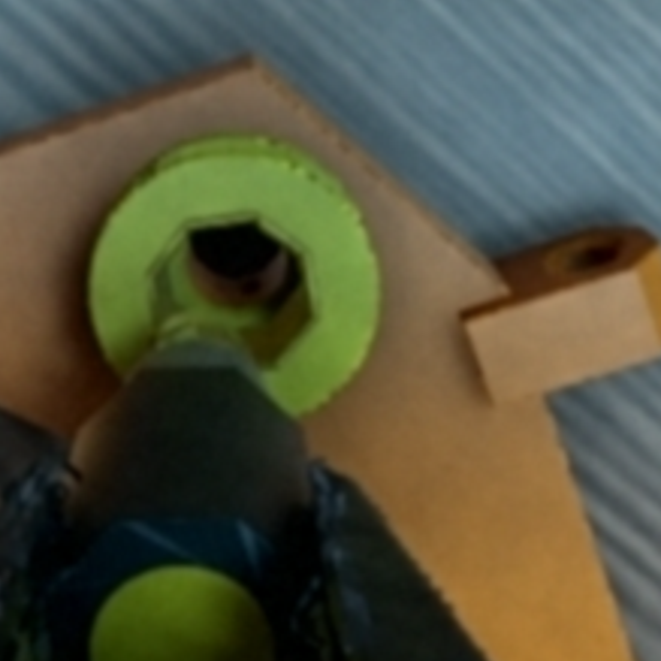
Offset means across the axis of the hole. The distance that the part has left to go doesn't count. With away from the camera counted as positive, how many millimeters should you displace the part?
-5.5 mm

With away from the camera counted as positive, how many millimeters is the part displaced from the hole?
5.5 mm

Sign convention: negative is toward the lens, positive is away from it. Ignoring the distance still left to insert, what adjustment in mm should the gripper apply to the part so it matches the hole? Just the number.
-5.5

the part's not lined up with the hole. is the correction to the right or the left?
to the right

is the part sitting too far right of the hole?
no

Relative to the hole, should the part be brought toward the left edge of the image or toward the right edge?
It should be brought toward the right edge.
